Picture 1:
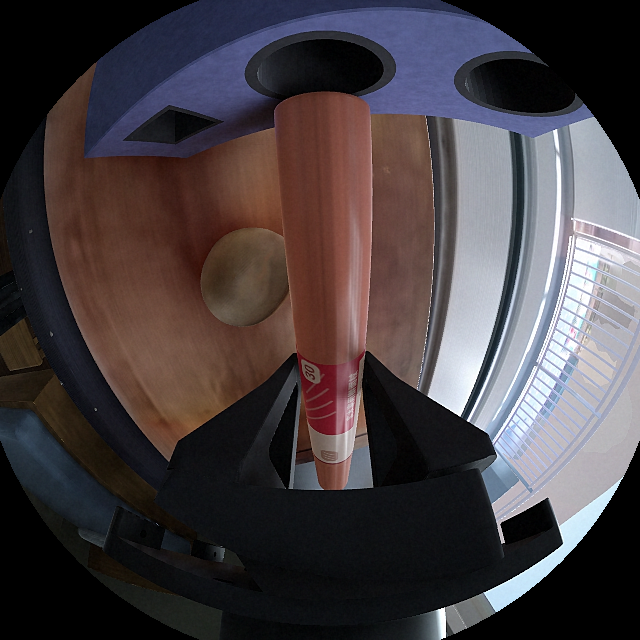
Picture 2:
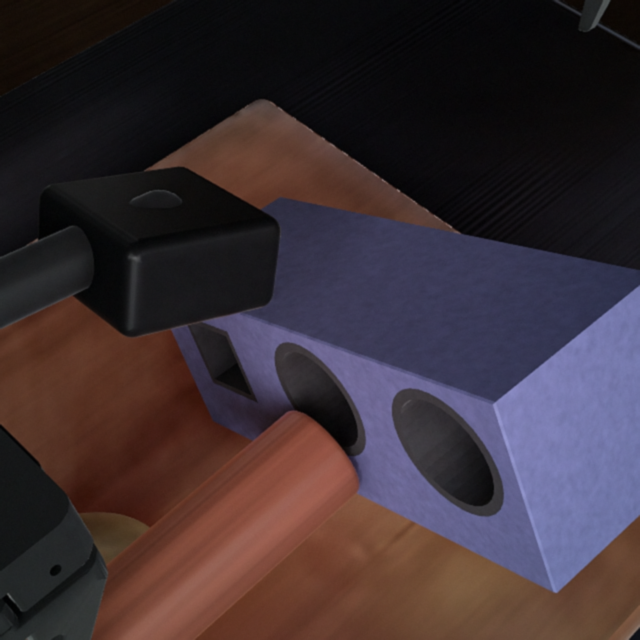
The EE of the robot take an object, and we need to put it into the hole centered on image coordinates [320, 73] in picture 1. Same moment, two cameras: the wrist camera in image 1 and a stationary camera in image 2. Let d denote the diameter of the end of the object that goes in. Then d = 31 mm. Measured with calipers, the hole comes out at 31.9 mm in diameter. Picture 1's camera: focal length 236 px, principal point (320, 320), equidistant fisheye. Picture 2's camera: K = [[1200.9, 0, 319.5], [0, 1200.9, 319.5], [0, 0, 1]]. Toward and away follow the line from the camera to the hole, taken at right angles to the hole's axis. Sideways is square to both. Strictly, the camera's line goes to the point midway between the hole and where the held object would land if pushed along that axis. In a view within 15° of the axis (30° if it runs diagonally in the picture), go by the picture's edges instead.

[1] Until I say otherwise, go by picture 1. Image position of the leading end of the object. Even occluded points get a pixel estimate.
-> (321, 105)
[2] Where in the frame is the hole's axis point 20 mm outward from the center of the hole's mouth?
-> (325, 136)
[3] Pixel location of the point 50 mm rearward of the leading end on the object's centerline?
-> (327, 242)
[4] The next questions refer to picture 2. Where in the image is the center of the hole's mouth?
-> (318, 399)
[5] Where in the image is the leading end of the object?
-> (325, 449)
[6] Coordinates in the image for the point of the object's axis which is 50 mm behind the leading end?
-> (194, 563)
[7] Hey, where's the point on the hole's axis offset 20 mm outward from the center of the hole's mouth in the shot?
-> (265, 439)
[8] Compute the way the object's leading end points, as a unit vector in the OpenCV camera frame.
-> [0.73, -0.60, 0.34]
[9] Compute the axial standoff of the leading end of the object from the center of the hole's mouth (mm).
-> 1.7 mm
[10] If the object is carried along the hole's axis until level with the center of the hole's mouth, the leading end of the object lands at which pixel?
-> (329, 446)
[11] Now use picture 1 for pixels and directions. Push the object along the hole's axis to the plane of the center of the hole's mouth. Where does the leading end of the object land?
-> (321, 101)
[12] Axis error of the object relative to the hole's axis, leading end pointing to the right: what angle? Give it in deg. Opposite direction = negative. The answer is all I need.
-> 1
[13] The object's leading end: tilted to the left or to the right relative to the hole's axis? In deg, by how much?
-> right, 1°
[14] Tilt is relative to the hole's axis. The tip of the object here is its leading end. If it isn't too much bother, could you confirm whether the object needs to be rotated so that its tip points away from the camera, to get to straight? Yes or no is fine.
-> Yes
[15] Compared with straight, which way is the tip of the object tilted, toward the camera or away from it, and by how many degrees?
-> Toward the camera, 6°
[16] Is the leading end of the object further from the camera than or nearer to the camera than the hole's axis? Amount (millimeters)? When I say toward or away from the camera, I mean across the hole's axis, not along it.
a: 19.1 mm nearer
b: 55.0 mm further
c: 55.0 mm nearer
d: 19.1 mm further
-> d
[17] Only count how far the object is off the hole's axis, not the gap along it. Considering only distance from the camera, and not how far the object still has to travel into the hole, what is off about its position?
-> It is too far from the camera
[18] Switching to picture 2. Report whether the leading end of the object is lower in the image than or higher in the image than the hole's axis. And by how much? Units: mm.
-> lower, 12.5 mm
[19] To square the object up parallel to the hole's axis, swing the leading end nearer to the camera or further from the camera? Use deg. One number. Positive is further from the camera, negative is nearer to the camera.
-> 5
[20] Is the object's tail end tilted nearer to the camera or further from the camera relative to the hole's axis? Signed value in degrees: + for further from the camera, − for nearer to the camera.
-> 5
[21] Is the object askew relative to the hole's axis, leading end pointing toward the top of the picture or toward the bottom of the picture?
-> up
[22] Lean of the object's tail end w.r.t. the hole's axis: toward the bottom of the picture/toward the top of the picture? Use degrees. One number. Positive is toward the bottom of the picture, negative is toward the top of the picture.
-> 4
